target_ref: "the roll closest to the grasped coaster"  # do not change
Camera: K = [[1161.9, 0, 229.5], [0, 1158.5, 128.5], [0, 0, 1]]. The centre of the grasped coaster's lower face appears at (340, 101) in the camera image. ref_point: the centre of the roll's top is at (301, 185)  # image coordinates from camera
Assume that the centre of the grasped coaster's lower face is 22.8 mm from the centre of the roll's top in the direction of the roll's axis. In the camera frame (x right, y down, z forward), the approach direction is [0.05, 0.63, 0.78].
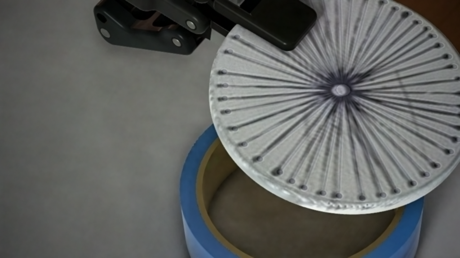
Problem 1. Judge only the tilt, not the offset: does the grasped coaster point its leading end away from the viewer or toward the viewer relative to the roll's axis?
Away

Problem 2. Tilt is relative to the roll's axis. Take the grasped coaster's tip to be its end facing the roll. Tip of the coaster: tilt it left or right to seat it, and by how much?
Right by 6.1°

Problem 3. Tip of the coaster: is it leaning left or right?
Left.

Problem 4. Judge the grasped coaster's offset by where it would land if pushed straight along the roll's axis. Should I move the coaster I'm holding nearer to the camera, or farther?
I should move it nearer.

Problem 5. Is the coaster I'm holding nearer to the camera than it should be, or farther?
It's farther than it should be.
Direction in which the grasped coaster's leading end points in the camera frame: [-0.05, 0.54, 0.84]
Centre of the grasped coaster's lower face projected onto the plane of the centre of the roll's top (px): (339, 137)
